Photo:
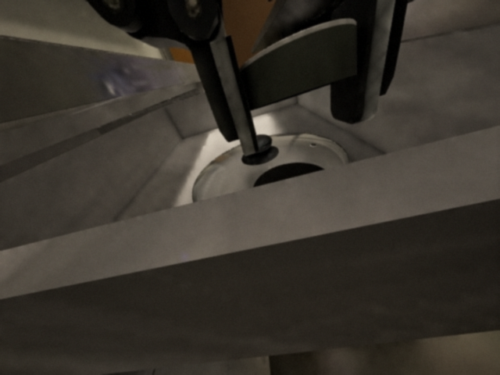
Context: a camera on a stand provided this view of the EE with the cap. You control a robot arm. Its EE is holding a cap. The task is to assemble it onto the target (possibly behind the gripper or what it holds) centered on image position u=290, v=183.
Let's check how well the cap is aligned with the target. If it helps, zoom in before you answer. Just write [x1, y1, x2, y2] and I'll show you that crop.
[160, 0, 430, 270]
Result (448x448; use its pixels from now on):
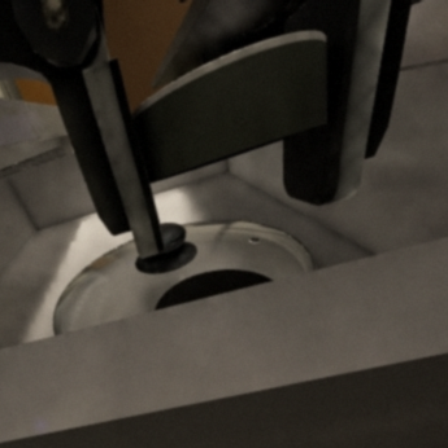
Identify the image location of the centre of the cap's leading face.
(224,158)
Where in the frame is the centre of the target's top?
(216,304)
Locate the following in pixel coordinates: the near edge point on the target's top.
(219,354)
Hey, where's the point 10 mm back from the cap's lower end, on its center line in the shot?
(216,108)
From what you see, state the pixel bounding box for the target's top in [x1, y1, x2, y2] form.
[153, 269, 289, 354]
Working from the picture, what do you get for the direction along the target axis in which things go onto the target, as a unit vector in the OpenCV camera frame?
[0.27, 0.76, 0.59]
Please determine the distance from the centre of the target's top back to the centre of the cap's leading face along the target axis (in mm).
38 mm
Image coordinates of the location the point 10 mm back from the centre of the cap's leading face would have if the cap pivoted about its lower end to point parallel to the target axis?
(219,107)
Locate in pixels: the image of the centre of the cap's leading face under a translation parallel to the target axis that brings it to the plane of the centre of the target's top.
(235,286)
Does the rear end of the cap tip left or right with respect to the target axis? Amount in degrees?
left, 3°
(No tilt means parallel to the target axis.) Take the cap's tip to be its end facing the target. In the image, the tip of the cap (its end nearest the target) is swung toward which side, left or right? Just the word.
right
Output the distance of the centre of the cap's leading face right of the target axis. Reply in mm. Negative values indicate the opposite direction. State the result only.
6
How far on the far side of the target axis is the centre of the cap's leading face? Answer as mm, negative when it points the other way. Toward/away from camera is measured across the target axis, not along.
8
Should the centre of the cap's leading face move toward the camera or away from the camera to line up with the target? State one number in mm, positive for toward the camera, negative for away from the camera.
8
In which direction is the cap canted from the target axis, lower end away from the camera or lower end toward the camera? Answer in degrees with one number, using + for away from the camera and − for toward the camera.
-12
